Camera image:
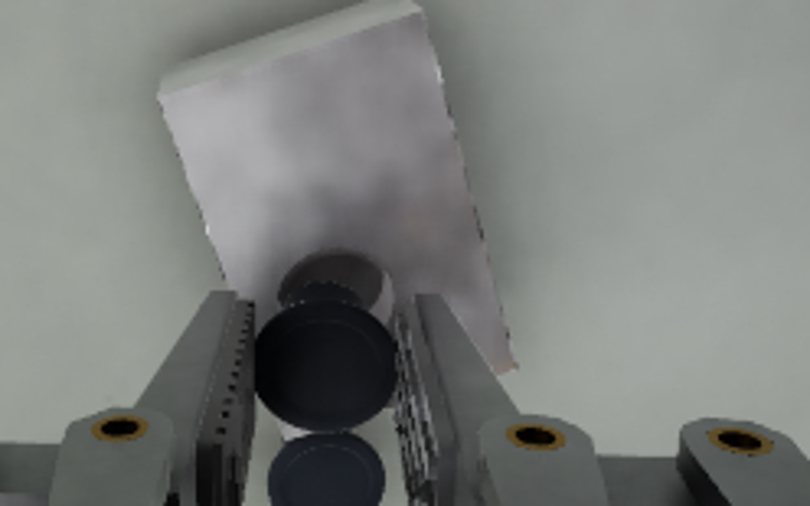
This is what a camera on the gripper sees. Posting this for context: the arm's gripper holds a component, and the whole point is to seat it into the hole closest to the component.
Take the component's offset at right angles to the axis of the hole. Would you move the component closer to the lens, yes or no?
Yes

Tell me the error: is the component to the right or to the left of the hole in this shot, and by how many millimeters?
To the left, 2.9 millimeters

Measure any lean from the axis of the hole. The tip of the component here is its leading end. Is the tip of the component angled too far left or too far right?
Too far right
